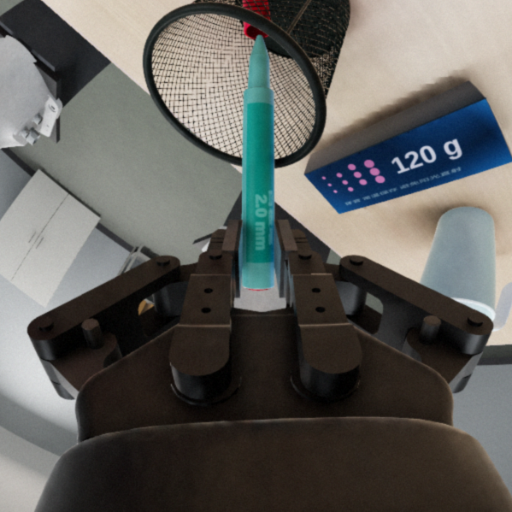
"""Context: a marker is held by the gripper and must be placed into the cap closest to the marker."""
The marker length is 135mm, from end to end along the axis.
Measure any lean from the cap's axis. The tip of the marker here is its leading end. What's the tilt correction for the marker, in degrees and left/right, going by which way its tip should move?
6° left
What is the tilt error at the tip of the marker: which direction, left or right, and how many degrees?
Right, 6°
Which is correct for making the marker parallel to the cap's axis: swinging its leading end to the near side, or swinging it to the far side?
far side
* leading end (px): [259, 35]
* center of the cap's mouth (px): [258, 30]
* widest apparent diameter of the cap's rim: 24 px
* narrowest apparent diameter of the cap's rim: 15 px
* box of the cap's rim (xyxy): [246, 23, 270, 38]
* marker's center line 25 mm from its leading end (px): [259, 74]
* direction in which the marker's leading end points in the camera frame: [0.00, -0.99, 0.10]
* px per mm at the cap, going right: 1.8
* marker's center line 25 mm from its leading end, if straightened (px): [264, 72]
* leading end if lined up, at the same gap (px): [259, 35]
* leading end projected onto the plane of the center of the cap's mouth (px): [259, 31]
